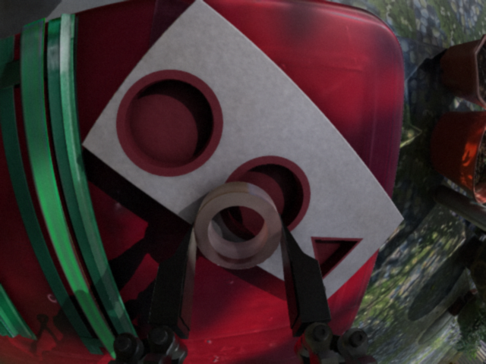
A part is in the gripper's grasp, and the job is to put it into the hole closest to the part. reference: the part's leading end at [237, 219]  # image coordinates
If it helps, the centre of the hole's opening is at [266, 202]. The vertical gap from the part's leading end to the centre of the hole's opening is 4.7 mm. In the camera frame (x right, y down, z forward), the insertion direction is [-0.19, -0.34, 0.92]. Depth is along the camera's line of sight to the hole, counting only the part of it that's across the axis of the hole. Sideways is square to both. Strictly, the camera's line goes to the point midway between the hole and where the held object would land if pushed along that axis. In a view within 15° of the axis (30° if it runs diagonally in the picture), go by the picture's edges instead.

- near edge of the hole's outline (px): [251, 168]
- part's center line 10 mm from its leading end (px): [237, 227]
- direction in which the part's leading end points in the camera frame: [-0.02, -0.27, 0.96]
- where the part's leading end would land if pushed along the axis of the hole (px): [236, 215]
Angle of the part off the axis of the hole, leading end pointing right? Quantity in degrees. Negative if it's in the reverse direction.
+7
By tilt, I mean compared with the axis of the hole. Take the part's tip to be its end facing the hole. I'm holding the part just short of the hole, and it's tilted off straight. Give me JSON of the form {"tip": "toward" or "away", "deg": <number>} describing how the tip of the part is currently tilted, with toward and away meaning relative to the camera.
{"tip": "away", "deg": 8}
